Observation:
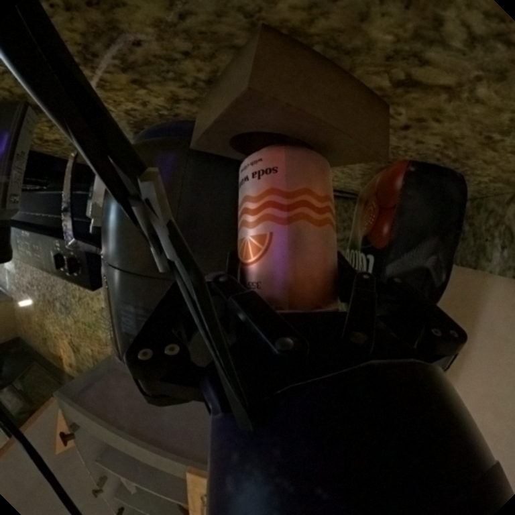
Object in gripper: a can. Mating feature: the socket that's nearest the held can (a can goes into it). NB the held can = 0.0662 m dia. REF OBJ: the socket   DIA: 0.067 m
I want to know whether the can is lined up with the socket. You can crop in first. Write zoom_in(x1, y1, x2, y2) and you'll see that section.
zoom_in(160, 120, 430, 390)
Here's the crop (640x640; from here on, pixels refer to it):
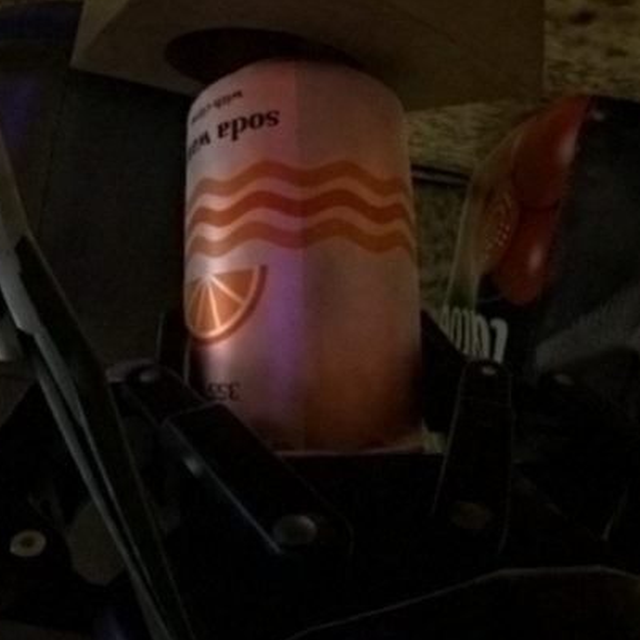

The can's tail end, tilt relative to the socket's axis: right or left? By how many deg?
9 degrees right

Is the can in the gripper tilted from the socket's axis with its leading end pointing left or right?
left

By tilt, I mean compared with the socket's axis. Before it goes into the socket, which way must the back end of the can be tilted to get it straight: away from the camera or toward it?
The back end must be tilted 13° away from the camera.

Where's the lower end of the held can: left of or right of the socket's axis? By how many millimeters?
10 mm right

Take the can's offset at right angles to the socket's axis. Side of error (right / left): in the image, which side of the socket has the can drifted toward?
Right

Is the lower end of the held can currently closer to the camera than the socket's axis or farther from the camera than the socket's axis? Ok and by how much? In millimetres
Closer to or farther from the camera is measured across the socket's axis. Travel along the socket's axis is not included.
1 mm closer

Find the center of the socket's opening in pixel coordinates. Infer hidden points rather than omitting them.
[267, 70]

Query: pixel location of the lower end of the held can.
[294, 94]

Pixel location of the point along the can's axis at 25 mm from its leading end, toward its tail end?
[298, 166]

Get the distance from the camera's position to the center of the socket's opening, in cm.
18.7 cm

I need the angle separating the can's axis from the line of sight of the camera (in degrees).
61

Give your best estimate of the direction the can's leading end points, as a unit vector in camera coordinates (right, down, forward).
[0.00, -0.99, 0.11]

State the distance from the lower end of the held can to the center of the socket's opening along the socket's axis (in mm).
7

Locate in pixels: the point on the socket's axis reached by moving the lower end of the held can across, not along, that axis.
[264, 90]

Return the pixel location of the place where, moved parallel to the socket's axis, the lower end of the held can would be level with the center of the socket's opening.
[297, 73]
